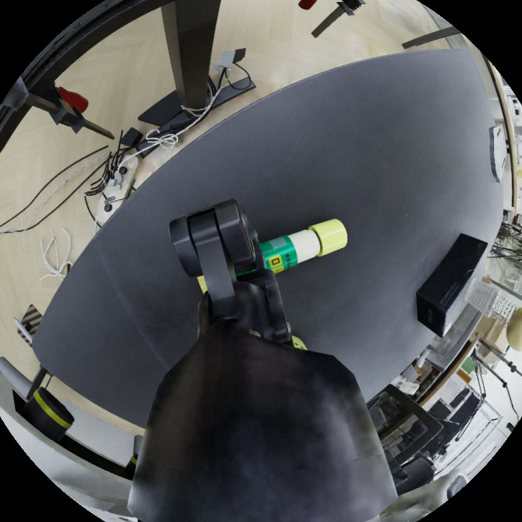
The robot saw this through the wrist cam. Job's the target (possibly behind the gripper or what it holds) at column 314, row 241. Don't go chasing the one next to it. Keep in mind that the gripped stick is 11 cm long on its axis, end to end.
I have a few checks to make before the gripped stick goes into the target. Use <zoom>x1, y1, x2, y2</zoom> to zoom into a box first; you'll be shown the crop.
<zoom>230, 190, 330, 290</zoom>
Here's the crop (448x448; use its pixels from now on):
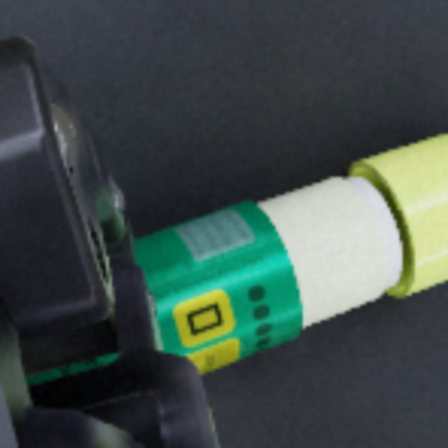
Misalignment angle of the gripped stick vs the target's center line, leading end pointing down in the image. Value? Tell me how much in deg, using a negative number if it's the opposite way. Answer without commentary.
-1
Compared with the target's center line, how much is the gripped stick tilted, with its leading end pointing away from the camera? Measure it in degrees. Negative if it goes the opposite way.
1
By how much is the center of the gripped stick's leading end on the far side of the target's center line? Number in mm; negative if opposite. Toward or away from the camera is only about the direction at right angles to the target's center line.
-2
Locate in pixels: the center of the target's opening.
(377, 230)
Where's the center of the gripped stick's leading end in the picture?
(373, 231)
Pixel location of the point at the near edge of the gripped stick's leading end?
(396, 222)
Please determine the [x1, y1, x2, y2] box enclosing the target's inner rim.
[346, 167, 411, 291]
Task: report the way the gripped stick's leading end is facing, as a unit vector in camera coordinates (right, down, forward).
[0.93, -0.34, 0.16]
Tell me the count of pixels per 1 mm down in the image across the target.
4.7
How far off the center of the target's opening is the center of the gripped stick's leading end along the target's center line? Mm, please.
2 mm
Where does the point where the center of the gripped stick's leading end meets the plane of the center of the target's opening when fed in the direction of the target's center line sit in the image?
(380, 228)
